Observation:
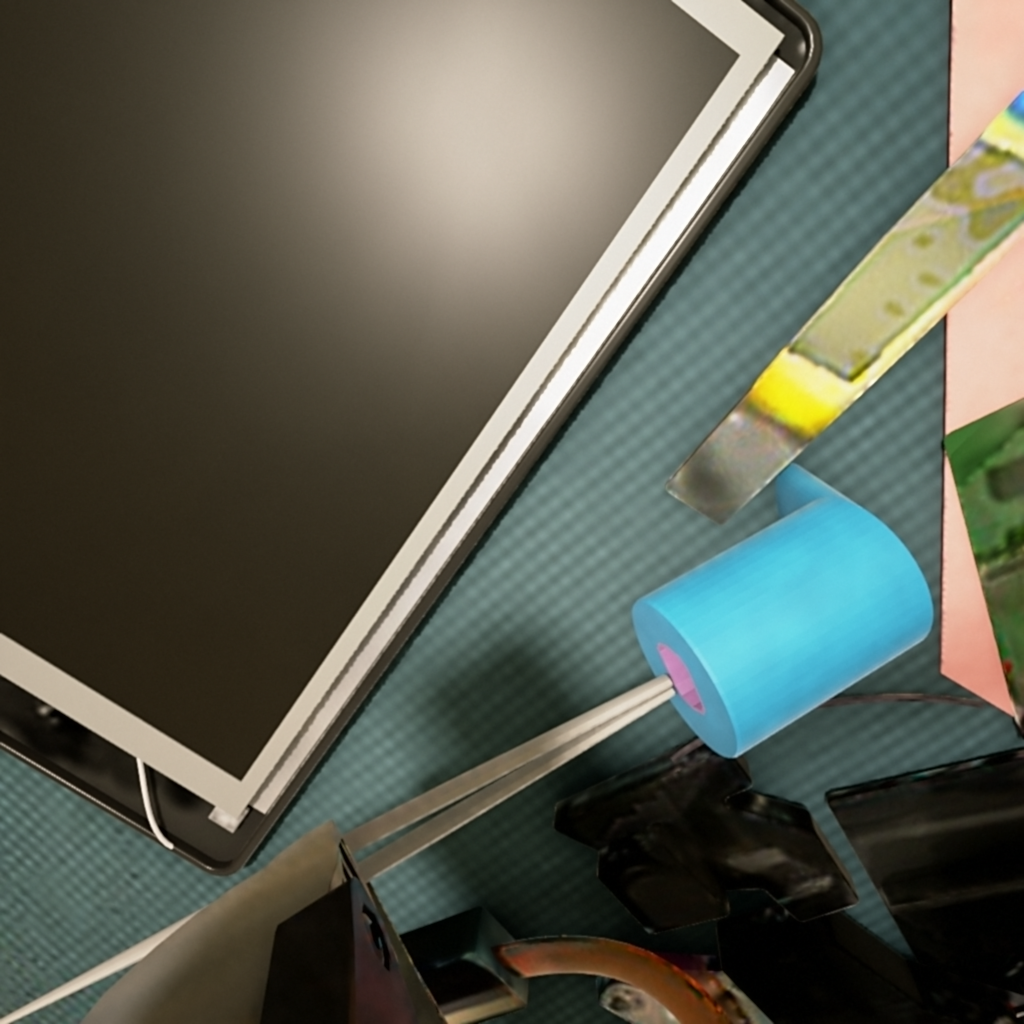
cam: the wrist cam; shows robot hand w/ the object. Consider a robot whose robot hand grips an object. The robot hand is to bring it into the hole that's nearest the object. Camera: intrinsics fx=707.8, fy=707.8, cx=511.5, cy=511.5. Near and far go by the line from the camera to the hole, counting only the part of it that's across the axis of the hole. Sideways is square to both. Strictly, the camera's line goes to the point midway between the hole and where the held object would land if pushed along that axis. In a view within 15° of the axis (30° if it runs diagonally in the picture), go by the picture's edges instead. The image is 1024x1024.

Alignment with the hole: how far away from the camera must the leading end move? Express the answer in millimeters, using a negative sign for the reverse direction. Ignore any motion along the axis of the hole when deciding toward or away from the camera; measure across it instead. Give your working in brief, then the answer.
Leading end at [669, 684], hole at [680, 678]
Gap along the axis ≈ 0.8 mm
Pushed straight in, it lands at [673, 681]
Its miss has a component of 7.7 px farther from the camera
Scale that way ≈ 1.6 px/mm
Offset = 7.7 / 1.6 = 4.8 mm
Answer: -4.8
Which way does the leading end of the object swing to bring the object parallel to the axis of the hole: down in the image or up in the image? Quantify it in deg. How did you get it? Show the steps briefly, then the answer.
Leading end at [669, 684]
50 mm back along its center line: [397, 836]
If it were straight, that would be at [401, 843]
The difference has a component of 8.0 px up in the image
At about 6.79 px/mm, that's 8.0 / 6.79 = 1.2 mm
Its tail end leans asin(1.2 / 50) = 1° that way, so its leading end points down in the image
Answer: Up, 1°
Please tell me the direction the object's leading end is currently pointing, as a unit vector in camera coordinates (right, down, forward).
[0.89, -0.43, 0.18]
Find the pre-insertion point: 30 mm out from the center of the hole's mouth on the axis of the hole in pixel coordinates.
[518, 773]
